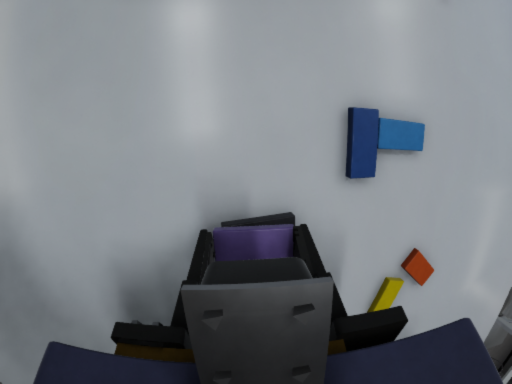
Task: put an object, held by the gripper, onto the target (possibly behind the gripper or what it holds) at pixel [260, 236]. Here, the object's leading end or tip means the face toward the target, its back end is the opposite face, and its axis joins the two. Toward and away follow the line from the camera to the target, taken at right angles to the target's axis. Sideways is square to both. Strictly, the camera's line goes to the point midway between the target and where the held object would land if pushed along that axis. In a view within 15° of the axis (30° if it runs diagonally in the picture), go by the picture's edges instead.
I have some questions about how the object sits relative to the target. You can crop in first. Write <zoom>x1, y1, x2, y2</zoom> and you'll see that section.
<zoom>160, 160, 340, 340</zoom>
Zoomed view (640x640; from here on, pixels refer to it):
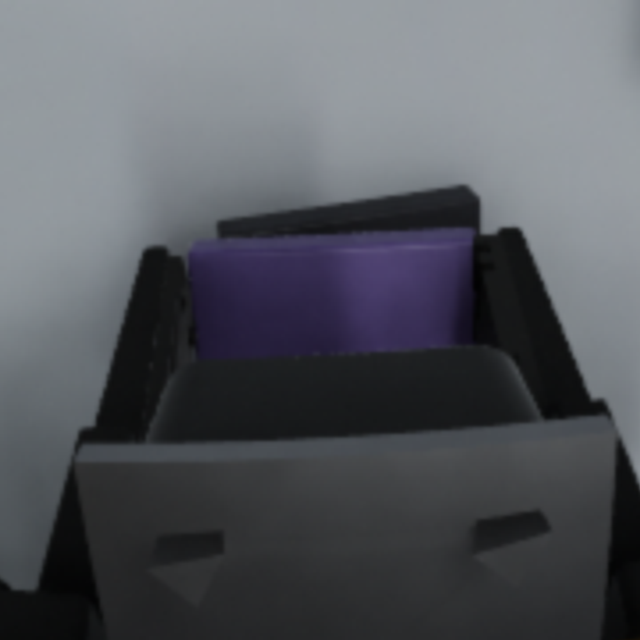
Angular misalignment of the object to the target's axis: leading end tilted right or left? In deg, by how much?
7° right
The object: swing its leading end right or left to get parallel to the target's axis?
left
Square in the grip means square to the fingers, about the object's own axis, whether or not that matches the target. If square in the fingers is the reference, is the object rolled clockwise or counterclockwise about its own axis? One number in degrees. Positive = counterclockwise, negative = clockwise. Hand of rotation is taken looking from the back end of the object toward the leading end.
-1
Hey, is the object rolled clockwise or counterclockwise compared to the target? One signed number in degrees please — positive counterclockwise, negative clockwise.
-3
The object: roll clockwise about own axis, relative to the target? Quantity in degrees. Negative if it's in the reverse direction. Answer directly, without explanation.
+3
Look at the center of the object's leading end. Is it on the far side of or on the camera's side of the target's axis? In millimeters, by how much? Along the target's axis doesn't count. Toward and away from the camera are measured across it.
2 mm to the camera's side
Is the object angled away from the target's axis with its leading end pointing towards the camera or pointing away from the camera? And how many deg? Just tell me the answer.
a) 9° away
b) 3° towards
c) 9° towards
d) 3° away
a
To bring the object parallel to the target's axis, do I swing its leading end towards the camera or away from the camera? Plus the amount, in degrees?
9° towards
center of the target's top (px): (357, 271)
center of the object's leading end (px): (335, 292)
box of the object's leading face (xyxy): [191, 225, 474, 354]
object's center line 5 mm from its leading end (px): (336, 305)
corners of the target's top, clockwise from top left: (216, 234), (483, 194), (484, 302), (231, 345)
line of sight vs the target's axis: 29°
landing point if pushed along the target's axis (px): (326, 273)
